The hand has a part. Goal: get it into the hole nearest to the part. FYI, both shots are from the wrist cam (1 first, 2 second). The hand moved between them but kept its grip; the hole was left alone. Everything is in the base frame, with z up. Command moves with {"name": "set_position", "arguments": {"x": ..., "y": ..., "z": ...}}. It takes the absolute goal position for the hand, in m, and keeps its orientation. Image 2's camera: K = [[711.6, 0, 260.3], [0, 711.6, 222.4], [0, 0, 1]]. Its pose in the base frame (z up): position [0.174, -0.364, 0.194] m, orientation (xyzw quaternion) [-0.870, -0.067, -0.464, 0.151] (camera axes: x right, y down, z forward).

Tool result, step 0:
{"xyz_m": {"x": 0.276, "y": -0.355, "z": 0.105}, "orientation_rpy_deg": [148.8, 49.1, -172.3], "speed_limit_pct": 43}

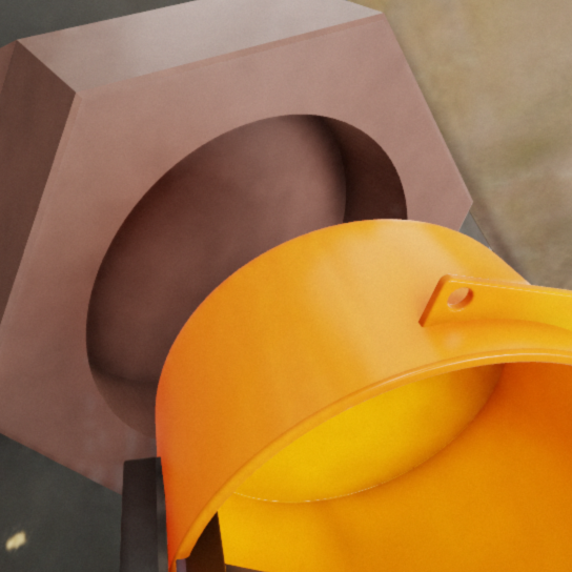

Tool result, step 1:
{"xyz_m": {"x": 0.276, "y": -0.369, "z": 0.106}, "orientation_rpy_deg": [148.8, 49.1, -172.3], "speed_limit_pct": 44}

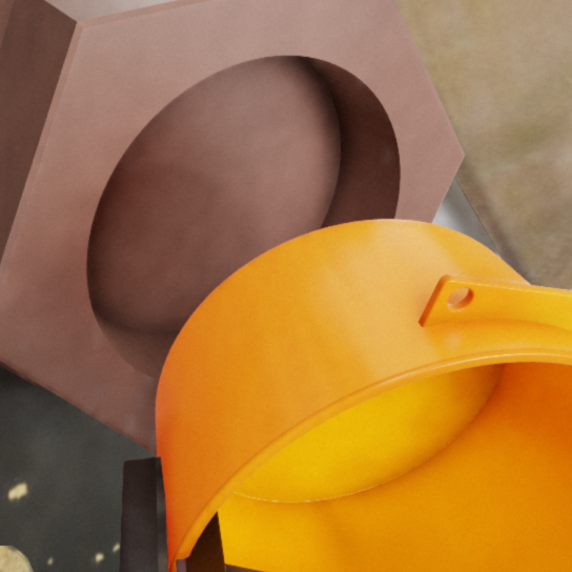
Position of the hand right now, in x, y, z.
{"x": 0.276, "y": -0.369, "z": 0.106}
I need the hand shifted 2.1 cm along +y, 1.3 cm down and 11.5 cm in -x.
{"name": "set_position", "arguments": {"x": 0.161, "y": -0.348, "z": 0.093}}
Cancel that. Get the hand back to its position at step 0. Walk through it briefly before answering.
Now at {"x": 0.276, "y": -0.369, "z": 0.106}
Move by {"x": 0.000, "y": 0.014, "z": -0.001}
x: 0.276 + 0.000 = 0.276
y: -0.369 + 0.014 = -0.355
z: 0.106 - 0.001 = 0.105
Answer: {"name": "set_position", "arguments": {"x": 0.276, "y": -0.355, "z": 0.105}}
